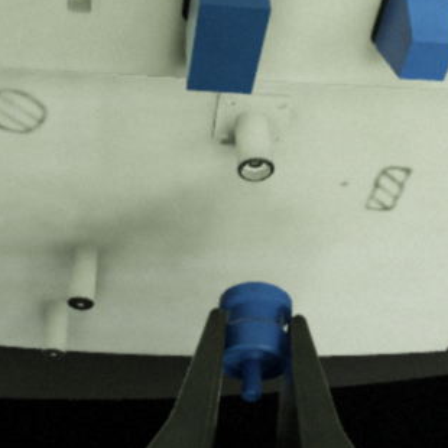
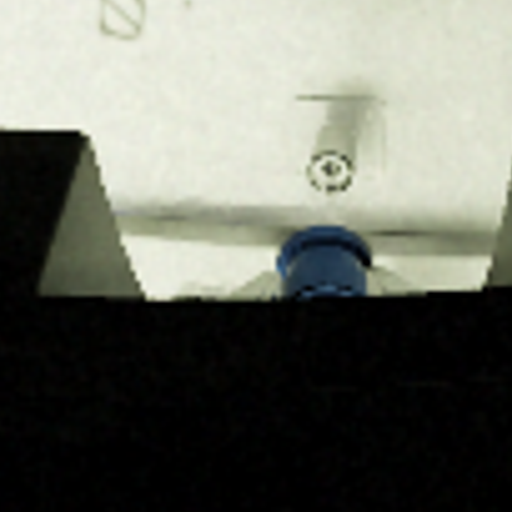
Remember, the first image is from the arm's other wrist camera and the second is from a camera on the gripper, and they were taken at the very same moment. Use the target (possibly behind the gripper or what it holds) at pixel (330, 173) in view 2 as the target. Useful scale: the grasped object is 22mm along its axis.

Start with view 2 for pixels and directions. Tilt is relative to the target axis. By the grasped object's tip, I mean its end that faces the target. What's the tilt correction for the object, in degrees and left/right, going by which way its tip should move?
8° right

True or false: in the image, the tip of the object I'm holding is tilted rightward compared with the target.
False

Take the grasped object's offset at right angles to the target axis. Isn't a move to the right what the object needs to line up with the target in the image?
No

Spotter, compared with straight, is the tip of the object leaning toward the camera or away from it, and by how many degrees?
Toward the camera, 7°

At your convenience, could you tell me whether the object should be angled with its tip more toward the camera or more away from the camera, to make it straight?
Away

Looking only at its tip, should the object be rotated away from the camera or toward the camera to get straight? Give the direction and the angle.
Away from the camera, 7°
